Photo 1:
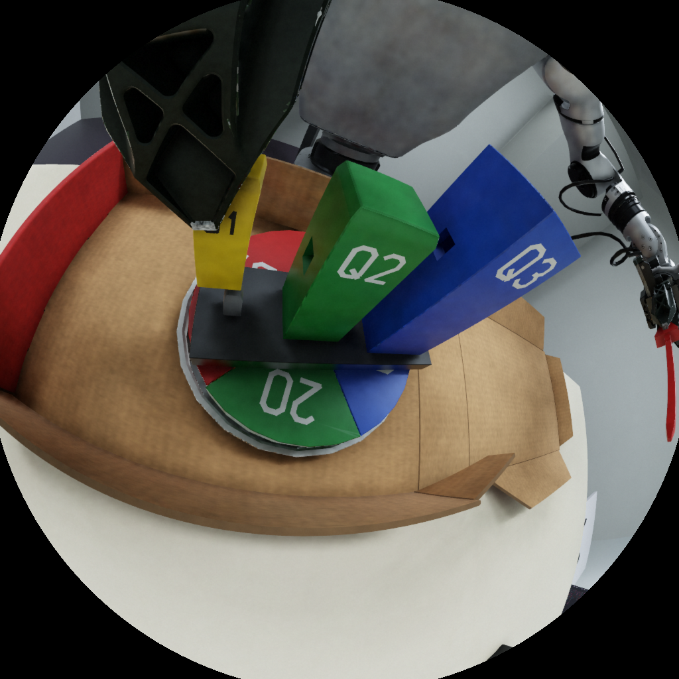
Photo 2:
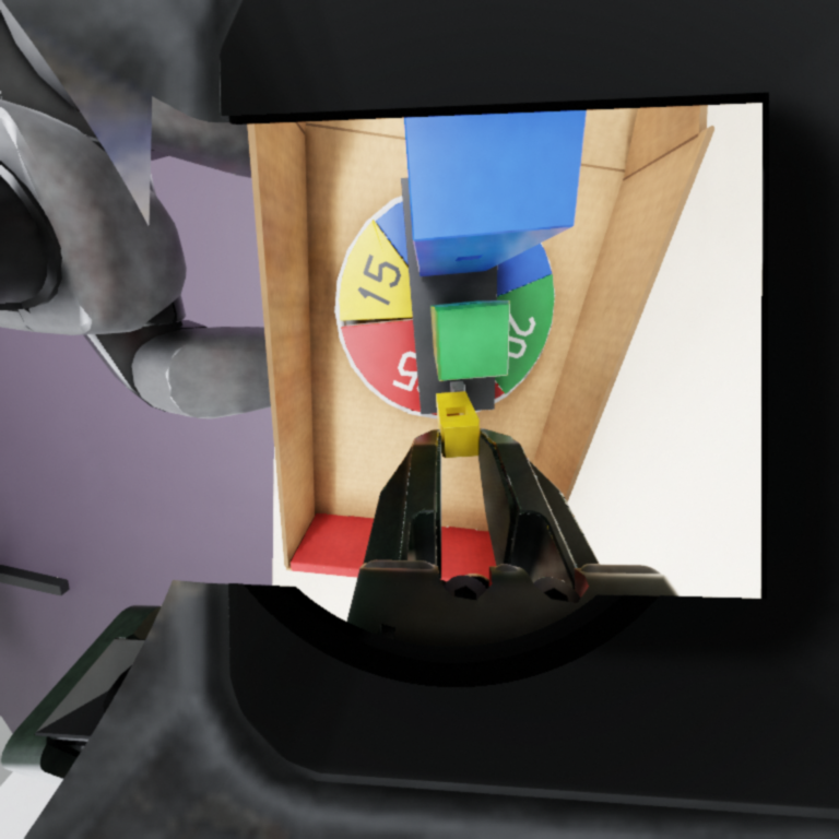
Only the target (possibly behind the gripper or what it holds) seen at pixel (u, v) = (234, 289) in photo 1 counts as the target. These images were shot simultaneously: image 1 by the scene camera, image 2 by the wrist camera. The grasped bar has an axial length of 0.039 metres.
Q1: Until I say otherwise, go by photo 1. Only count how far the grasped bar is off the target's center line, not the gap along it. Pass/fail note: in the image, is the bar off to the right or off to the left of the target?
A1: Off to the left

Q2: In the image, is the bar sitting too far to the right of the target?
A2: No

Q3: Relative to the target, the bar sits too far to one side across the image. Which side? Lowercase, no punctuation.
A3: left

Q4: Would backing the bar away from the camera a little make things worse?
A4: Yes

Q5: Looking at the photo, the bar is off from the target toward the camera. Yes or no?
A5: No

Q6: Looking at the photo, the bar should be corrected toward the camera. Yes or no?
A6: Yes
